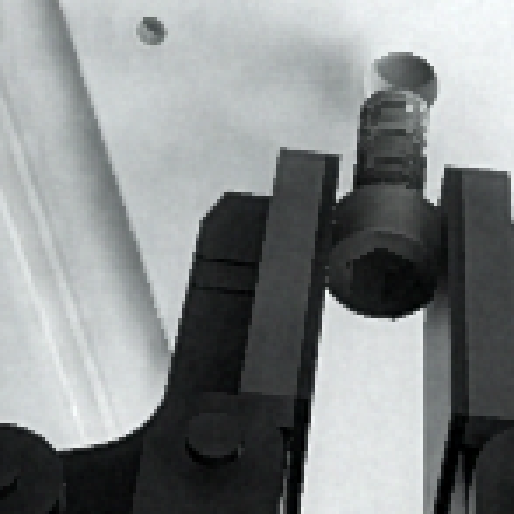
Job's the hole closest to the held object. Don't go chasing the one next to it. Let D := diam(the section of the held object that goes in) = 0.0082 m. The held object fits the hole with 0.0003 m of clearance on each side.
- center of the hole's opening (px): (401, 86)
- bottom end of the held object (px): (394, 115)
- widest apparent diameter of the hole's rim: 72 px
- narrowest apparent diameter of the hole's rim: 65 px
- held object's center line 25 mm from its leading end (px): (383, 256)
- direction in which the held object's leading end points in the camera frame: [0.08, -0.56, 0.82]
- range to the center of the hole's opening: 21.1 cm
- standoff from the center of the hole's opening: 8.3 mm
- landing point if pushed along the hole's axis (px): (399, 87)
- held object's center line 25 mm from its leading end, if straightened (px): (376, 213)
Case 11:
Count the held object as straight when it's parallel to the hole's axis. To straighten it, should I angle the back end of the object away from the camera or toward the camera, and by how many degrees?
Toward the camera, 12 degrees
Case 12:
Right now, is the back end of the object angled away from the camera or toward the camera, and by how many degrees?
Away from the camera, 12 degrees
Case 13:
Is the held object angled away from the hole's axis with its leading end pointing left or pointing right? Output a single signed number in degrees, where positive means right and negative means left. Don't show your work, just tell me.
-4
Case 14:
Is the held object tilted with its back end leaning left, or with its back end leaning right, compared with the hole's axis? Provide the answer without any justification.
right
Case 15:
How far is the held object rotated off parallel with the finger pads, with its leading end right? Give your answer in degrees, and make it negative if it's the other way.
1
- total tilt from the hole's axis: 13°
